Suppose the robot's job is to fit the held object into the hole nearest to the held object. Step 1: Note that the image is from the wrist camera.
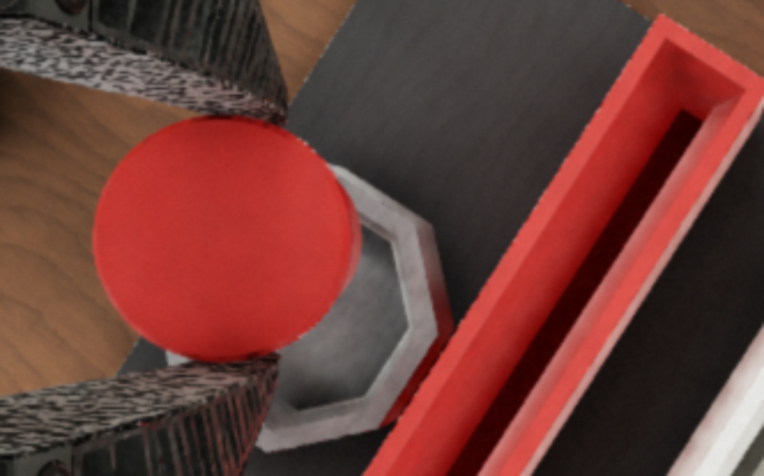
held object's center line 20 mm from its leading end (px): [245, 238]
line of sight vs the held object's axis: 14°
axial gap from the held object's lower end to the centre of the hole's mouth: 10.9 mm
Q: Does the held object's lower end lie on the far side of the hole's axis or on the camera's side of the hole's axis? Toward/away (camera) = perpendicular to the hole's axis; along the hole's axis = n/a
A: camera's side
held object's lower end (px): [275, 239]
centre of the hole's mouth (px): [294, 306]
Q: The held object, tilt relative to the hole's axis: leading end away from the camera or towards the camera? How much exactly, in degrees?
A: away, 7°
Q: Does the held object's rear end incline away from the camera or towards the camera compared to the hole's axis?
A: towards
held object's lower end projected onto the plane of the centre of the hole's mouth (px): [295, 239]
